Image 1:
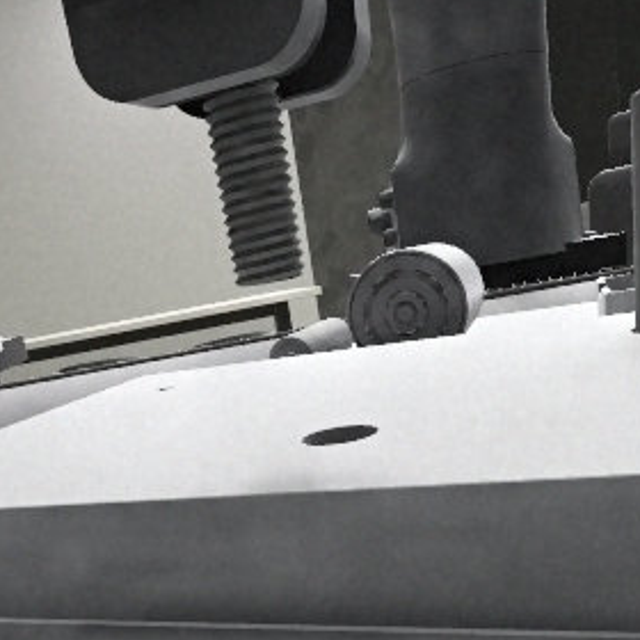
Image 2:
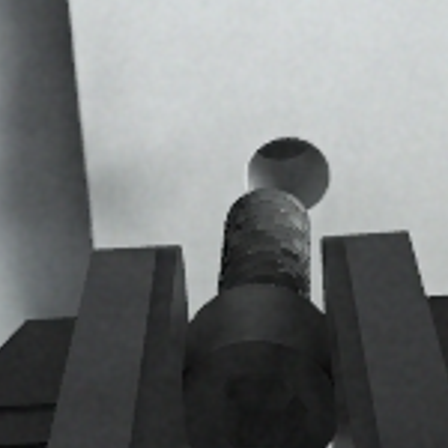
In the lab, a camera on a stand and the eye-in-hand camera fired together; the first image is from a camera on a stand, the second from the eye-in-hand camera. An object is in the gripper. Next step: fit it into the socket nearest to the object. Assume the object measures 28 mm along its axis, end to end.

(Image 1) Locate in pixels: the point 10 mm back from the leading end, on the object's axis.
[254, 182]
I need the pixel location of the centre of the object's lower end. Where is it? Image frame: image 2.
[267, 224]
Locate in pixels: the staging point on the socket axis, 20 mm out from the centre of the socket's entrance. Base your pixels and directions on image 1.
[314, 258]
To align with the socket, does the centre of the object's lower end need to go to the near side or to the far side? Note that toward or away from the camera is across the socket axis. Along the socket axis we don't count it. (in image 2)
Far side
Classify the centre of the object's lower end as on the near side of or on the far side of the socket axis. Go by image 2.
Near side
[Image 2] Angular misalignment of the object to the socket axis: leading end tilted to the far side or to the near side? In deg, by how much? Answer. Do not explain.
1° to the near side
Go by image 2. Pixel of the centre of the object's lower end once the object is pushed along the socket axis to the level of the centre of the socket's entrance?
[259, 141]
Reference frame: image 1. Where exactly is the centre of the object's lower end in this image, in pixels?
[271, 280]
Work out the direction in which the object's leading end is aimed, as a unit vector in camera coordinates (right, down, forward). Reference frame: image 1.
[0.18, 0.92, 0.36]
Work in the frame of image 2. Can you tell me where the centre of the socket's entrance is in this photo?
[287, 177]
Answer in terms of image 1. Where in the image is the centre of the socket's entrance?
[339, 434]
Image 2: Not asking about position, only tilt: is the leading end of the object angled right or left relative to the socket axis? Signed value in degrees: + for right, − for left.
+4
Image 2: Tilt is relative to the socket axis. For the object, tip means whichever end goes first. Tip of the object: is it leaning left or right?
Right.
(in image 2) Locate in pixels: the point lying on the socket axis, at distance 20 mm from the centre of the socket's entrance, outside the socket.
[300, 272]
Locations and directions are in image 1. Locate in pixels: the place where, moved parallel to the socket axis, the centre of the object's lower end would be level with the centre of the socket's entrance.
[296, 443]
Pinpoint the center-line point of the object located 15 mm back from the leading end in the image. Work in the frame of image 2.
[262, 315]
